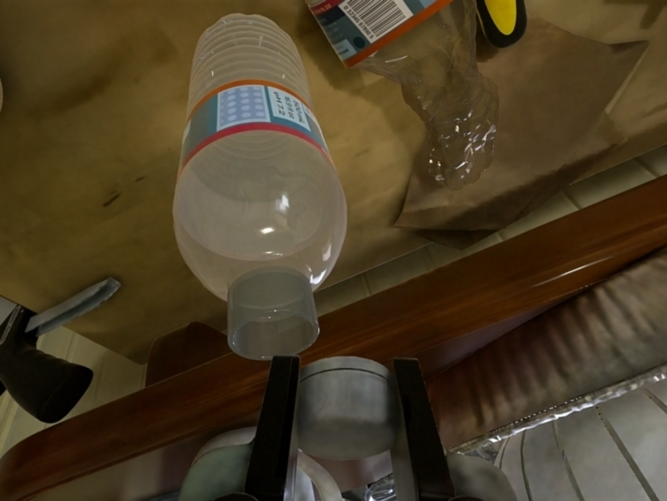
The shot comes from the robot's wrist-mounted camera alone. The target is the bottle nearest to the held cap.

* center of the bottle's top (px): (274, 337)
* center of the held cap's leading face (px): (343, 382)
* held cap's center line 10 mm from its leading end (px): (344, 419)
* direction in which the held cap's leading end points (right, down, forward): [-0.01, -0.67, 0.75]
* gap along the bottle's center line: 16 mm
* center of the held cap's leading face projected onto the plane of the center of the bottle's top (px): (333, 333)
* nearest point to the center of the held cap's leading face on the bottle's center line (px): (279, 390)
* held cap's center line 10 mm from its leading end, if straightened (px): (351, 420)

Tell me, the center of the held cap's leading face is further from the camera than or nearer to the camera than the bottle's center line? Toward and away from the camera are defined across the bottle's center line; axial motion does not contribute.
further

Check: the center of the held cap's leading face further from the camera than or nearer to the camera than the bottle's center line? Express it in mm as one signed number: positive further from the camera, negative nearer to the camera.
3

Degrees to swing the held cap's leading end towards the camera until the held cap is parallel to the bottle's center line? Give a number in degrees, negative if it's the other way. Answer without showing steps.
5

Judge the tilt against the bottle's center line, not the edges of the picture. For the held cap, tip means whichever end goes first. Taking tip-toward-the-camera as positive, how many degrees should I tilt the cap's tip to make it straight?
5 degrees

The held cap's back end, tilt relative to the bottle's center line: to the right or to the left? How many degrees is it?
left, 10°

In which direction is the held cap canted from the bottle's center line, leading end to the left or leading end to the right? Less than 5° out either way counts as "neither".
right
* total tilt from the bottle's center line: 11°
